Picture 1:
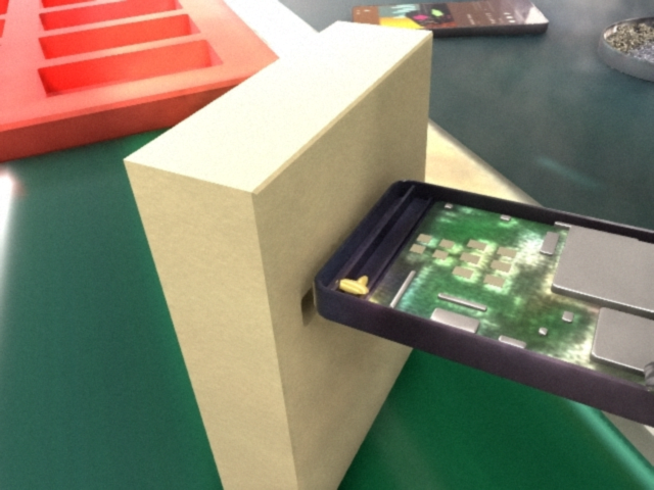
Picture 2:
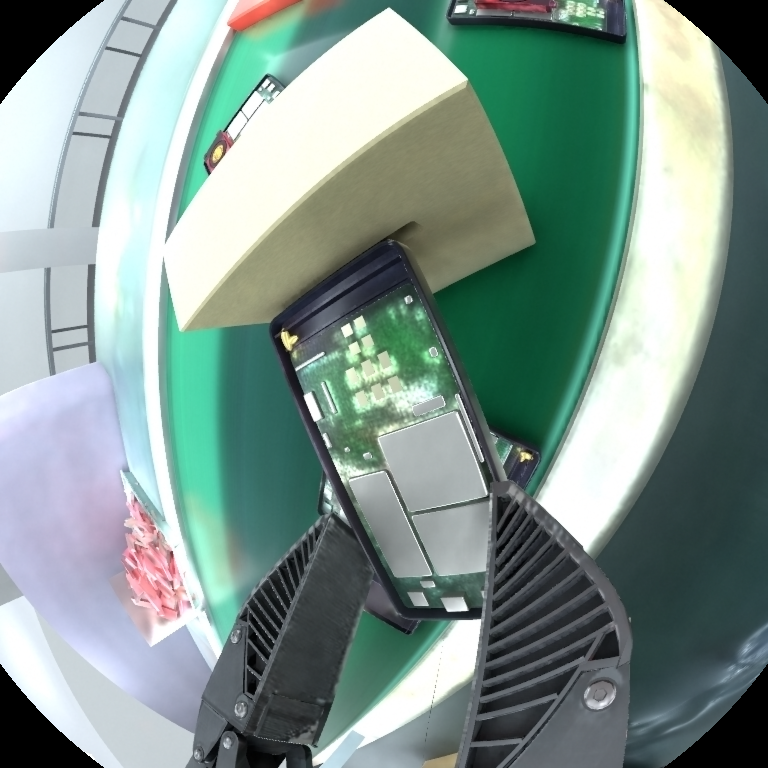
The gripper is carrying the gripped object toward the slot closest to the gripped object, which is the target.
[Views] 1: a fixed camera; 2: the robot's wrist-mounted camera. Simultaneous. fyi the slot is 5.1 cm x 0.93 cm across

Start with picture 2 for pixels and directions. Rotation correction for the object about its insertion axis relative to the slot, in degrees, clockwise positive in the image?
-2
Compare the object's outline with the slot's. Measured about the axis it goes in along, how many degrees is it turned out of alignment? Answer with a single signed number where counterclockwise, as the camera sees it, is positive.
-2 degrees
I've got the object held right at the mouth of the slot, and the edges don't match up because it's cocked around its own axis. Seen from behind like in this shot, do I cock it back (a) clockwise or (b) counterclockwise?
b
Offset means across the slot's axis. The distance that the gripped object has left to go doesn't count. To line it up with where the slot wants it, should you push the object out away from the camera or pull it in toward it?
Push out
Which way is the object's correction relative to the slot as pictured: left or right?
Right
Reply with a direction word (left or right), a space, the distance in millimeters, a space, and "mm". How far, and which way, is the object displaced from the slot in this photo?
left 6.8 mm
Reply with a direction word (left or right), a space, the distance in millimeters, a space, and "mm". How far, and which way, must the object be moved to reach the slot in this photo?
right 6.8 mm
